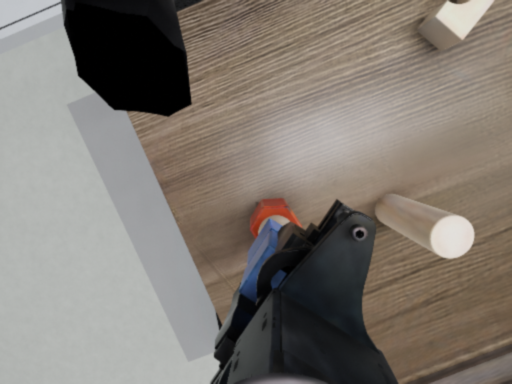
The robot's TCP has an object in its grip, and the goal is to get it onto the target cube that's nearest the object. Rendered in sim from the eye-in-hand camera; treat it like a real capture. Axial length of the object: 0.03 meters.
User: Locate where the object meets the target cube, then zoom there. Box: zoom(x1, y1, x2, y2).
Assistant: zoom(200, 190, 320, 310)
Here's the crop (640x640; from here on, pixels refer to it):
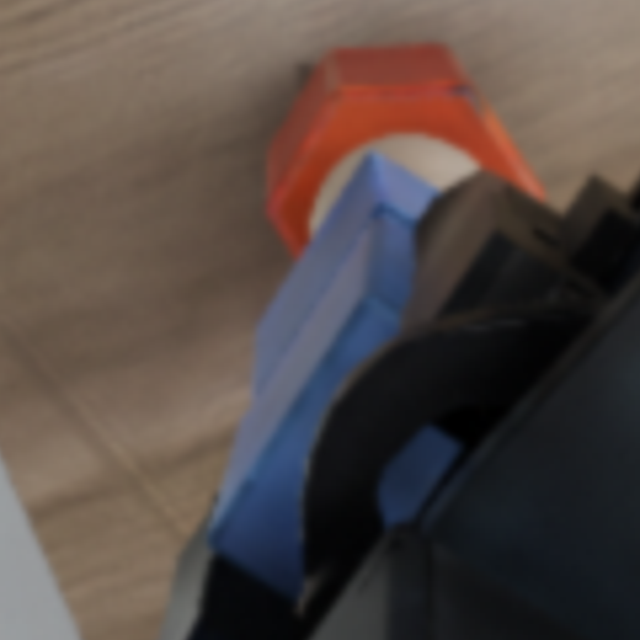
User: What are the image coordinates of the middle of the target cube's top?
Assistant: (416, 367)
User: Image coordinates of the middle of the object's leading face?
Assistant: (417, 391)
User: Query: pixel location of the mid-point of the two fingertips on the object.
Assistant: (417, 414)
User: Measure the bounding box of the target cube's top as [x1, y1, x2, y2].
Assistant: [245, 198, 588, 531]
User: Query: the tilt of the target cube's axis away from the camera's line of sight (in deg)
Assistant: 20°
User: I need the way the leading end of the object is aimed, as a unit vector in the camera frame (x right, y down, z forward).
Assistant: [0.07, -0.12, 0.99]
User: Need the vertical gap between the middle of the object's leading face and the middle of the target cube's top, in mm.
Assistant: 12.0 mm
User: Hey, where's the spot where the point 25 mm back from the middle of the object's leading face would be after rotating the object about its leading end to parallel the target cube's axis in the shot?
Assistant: (438, 487)
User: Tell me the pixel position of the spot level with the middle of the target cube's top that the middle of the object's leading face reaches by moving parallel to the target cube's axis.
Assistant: (409, 353)
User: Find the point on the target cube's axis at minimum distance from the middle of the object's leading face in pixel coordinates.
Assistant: (425, 405)
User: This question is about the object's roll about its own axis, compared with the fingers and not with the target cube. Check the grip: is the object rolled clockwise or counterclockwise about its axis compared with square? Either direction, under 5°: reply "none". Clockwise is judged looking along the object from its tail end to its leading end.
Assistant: none
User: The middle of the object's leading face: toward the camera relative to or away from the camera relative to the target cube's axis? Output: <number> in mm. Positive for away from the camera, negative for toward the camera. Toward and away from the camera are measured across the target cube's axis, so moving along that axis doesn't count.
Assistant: -1.7
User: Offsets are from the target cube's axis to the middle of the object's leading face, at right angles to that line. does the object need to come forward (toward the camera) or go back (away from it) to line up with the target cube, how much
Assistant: back, 1.7 mm
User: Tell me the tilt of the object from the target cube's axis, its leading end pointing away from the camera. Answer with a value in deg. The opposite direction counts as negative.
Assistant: 2
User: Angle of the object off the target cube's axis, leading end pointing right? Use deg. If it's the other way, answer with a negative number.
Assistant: 4
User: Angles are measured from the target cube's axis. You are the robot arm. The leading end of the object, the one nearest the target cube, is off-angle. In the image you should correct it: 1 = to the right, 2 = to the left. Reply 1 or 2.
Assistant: 2
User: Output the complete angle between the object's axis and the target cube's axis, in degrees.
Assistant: 5°
